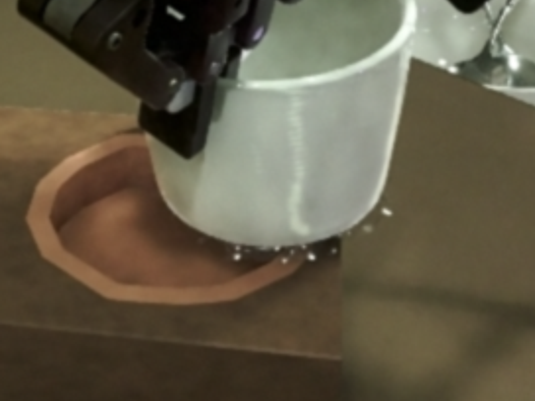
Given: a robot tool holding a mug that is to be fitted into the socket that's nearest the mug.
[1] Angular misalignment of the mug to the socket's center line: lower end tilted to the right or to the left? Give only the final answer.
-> Right

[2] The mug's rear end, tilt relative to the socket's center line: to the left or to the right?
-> Left

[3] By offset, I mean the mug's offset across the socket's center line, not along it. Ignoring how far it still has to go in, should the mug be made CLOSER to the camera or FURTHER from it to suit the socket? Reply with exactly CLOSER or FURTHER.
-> CLOSER

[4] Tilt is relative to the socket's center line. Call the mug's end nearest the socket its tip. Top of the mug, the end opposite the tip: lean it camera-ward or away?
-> Away

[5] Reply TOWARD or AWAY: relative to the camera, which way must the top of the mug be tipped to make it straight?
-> AWAY

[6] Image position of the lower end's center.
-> (267, 186)

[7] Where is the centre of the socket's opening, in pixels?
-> (167, 212)

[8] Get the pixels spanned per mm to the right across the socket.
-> 3.0

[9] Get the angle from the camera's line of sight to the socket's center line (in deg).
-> 53.3°

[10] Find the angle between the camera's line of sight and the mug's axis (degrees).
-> 52.7°

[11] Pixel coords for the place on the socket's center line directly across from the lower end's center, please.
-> (167, 198)

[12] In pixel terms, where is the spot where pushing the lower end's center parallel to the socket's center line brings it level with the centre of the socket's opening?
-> (266, 201)

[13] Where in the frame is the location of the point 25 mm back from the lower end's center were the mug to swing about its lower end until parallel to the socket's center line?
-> (271, 125)
